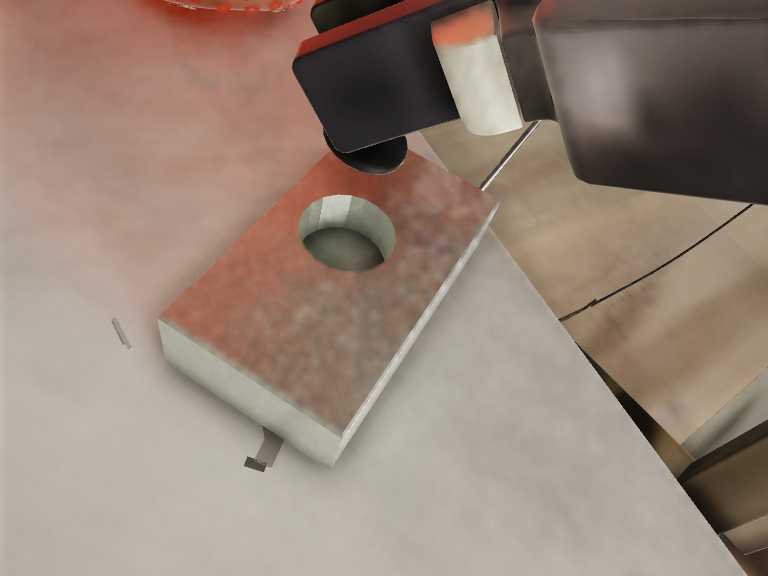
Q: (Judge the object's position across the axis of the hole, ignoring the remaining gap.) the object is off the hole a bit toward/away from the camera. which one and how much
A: away, 11.9 mm
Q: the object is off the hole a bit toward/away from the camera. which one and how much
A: away, 11.9 mm
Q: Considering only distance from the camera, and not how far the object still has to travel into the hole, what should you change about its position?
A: Move it closer to the camera
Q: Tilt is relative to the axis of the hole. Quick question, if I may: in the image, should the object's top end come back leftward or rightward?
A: It should come back 12° leftward.
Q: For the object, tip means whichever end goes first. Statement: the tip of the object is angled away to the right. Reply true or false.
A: false
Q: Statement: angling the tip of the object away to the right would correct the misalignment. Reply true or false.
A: true
